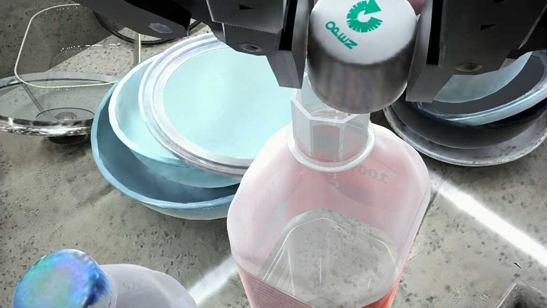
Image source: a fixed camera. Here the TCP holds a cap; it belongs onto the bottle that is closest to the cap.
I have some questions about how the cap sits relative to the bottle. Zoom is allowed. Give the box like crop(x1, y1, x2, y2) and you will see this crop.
crop(220, 0, 460, 240)
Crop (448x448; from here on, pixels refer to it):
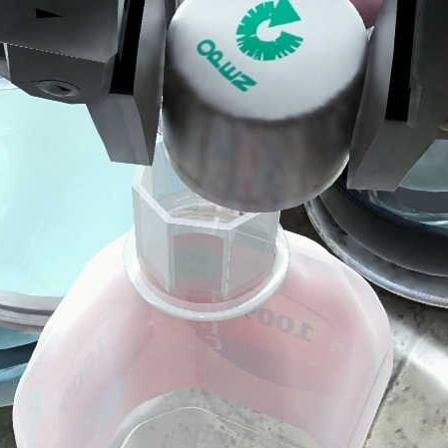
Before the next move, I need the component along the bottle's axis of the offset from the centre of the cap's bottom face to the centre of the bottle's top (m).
0.0066 m
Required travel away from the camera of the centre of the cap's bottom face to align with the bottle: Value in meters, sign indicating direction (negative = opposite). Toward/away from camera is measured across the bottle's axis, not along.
-0.0039
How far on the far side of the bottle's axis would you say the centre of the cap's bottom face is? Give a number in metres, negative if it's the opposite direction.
0.0039
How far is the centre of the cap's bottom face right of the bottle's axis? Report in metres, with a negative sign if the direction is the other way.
0.0077
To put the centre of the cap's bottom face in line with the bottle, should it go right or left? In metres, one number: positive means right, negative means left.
-0.0077
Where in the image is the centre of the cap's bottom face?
(256, 130)
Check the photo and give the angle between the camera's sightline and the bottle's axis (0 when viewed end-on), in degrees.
45°
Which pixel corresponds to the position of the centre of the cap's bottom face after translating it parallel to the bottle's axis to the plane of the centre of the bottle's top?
(254, 158)
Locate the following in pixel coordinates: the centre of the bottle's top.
(209, 171)
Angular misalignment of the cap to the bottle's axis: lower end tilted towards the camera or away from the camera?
Away
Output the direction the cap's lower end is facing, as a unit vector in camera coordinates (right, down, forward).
[0.09, 0.41, 0.91]
